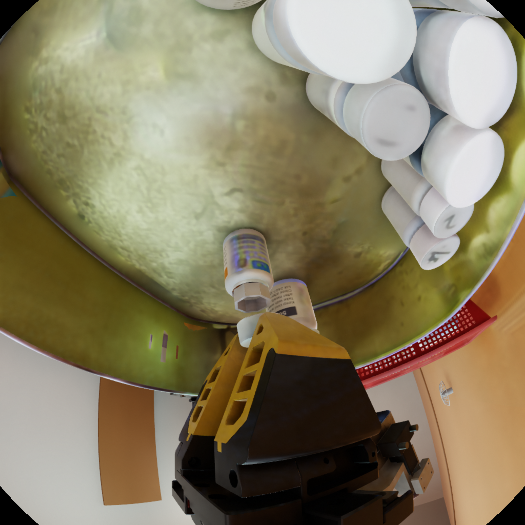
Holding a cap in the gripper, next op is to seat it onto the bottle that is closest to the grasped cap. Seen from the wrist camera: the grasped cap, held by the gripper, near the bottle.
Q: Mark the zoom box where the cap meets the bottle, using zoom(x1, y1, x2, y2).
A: zoom(210, 270, 310, 370)
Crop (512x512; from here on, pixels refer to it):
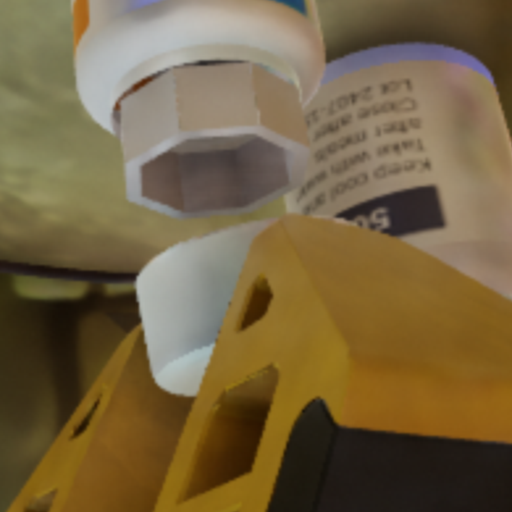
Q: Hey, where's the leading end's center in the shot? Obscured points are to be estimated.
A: (251, 260)
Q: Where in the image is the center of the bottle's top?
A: (215, 175)
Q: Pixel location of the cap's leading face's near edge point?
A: (247, 220)
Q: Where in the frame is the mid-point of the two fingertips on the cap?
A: (262, 277)
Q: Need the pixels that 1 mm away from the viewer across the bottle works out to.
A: 4.9
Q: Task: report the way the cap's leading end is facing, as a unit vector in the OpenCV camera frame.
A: [-0.21, -0.82, 0.53]
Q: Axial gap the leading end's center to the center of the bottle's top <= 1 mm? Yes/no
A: No
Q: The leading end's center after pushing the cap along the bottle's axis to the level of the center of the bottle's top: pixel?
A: (244, 216)
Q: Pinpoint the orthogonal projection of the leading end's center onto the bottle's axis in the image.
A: (221, 222)
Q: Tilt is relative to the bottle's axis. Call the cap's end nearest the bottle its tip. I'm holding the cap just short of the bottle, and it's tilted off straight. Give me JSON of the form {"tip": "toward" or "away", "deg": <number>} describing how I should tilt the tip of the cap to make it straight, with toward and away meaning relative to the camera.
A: {"tip": "away", "deg": 6}
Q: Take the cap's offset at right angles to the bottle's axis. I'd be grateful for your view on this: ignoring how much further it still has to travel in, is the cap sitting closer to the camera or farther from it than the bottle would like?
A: farther
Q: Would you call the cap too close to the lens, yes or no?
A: No
